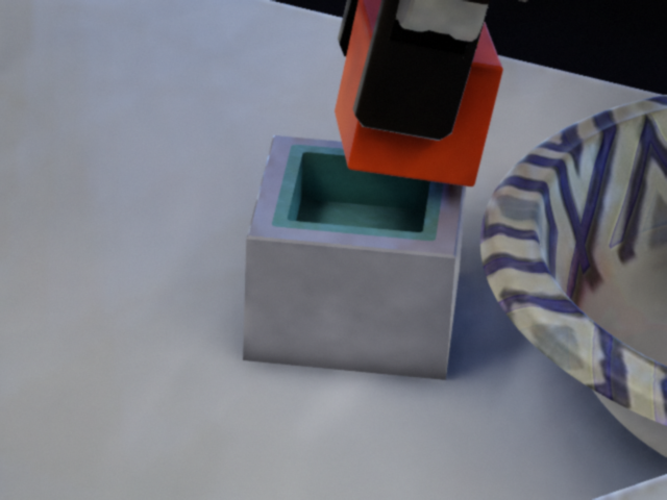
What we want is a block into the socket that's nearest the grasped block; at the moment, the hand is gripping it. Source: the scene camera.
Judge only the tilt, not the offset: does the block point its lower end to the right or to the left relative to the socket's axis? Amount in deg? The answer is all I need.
left, 9.2°

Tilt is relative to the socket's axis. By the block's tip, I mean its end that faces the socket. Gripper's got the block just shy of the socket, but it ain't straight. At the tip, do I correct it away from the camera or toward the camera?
Away

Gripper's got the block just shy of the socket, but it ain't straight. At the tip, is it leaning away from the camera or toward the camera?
Toward

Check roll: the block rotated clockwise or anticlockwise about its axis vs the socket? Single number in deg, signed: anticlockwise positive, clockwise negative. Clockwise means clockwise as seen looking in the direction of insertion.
11.6

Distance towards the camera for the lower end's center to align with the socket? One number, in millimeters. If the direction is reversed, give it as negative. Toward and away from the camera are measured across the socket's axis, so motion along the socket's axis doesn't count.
8.9
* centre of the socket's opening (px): (361, 191)
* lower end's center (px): (402, 150)
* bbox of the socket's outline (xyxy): [286, 151, 433, 232]
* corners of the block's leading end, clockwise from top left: (333, 112), (455, 130), (474, 188), (347, 170)
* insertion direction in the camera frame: [-0.04, 0.85, 0.53]
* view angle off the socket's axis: 59.2°
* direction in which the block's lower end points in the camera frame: [-0.20, 0.87, 0.45]
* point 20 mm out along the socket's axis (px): (365, 113)
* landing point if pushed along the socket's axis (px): (401, 173)
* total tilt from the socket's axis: 10.5°
